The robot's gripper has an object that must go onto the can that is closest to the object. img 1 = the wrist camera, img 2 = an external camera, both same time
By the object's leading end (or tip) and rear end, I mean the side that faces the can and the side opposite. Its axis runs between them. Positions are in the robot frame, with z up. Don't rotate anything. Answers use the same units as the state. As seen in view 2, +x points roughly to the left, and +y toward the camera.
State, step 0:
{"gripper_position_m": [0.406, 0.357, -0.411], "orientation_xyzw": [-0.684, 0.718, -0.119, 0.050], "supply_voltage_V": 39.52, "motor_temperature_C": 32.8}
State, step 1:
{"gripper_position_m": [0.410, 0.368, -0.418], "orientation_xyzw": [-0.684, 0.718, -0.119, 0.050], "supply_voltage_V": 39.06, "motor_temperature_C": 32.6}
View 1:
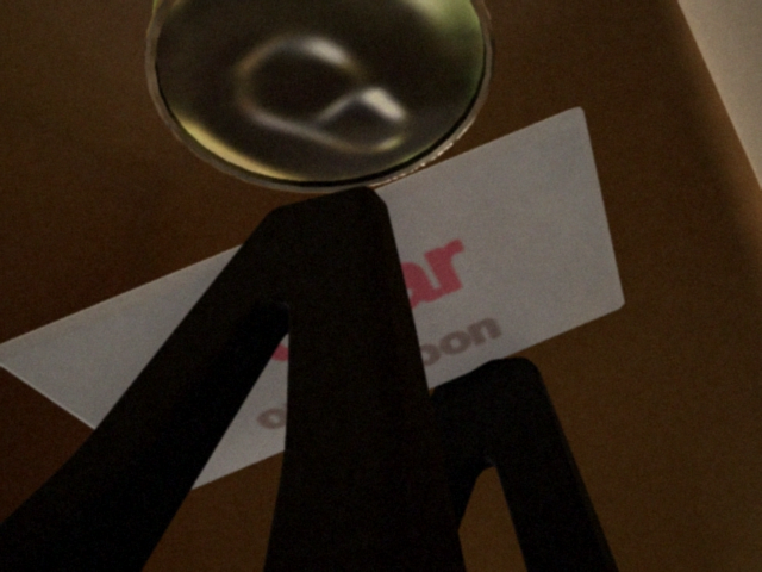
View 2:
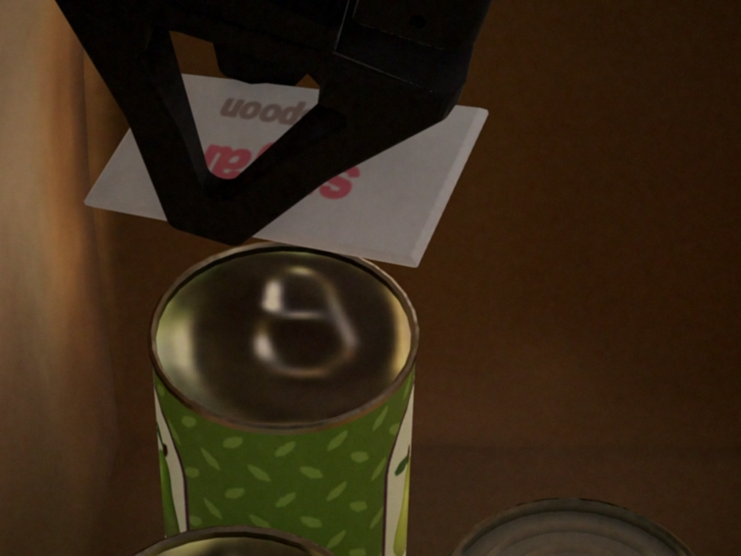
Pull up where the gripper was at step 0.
[0.406, 0.357, -0.411]

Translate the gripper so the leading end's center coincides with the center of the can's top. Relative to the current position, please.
[0.000, 0.000, -0.044]
